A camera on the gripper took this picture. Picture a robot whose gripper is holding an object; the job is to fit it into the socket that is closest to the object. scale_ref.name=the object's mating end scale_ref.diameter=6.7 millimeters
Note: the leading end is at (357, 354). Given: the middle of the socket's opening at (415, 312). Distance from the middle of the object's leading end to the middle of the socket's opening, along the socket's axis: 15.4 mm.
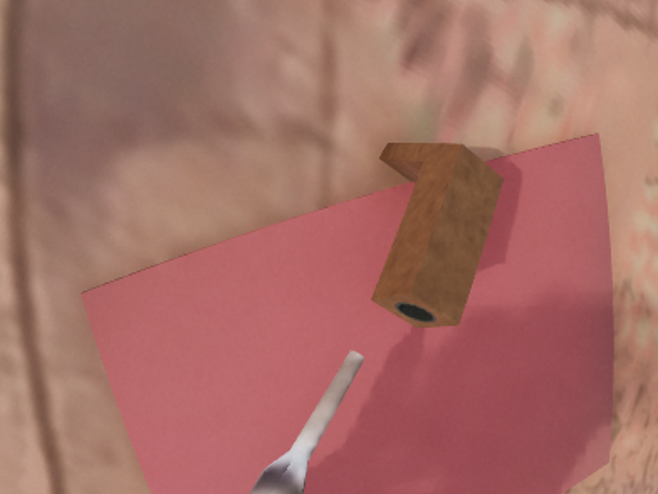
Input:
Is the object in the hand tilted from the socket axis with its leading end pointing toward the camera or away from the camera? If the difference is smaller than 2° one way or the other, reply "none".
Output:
none
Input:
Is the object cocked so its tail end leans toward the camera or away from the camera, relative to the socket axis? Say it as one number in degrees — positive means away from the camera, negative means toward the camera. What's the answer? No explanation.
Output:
0
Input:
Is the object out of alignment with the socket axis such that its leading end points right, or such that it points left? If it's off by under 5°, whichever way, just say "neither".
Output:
right
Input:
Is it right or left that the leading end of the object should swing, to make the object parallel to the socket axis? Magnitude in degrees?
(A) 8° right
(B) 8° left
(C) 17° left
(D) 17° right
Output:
B
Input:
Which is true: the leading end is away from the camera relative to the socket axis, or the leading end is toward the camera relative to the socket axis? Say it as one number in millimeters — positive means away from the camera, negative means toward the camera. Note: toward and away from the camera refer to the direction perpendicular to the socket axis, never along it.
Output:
-1
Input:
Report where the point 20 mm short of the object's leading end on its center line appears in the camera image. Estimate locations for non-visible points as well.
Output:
(316, 426)
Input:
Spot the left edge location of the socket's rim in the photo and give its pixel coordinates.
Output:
(398, 306)
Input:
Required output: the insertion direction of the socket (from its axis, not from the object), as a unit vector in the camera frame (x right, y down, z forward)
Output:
[0.38, -0.90, 0.22]
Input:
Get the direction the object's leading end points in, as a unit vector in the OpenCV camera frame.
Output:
[0.50, -0.84, 0.19]
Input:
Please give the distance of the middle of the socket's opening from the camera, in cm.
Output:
13.6 cm
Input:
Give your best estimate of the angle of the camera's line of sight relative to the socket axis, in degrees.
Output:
71°
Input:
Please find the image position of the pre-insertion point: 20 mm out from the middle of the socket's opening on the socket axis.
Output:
(387, 386)
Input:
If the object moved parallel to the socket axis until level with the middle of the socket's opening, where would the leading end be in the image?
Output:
(379, 298)
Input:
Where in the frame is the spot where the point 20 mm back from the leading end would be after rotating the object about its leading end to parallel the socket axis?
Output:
(326, 431)
